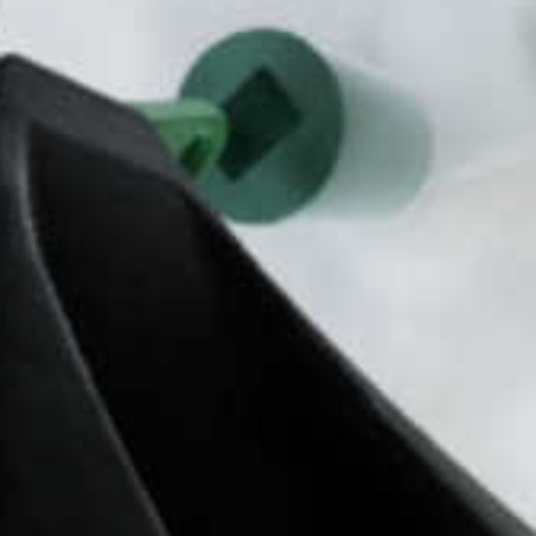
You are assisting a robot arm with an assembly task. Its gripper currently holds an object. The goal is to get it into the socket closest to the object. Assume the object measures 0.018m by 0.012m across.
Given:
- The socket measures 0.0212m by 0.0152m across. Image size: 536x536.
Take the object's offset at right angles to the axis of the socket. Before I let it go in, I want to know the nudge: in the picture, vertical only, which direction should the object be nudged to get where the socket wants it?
Up

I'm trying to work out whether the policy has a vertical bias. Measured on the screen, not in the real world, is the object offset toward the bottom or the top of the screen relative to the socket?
Bottom

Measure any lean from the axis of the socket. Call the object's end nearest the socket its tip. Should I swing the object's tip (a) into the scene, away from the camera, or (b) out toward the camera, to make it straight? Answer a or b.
b

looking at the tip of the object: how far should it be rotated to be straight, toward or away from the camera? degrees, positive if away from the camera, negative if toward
-9°

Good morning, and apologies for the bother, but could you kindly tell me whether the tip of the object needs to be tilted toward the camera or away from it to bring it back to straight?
Toward

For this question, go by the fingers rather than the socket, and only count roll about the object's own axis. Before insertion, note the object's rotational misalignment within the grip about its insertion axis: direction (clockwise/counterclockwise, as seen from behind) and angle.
Counterclockwise, 15°

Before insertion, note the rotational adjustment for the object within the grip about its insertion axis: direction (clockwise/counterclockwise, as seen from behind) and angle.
Clockwise, 15°

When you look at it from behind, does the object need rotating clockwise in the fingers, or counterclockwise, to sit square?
clockwise

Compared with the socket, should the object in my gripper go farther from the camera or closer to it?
It should go farther from the camera.

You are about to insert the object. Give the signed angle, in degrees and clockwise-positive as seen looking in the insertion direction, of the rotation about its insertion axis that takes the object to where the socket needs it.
+17°

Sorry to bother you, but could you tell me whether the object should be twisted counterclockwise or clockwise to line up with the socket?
Clockwise

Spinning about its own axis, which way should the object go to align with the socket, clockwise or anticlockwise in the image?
It should go clockwise.

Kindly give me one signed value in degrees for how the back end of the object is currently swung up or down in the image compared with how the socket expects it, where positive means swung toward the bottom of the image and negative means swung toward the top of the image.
+8°

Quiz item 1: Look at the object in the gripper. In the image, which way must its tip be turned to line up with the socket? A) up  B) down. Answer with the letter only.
B
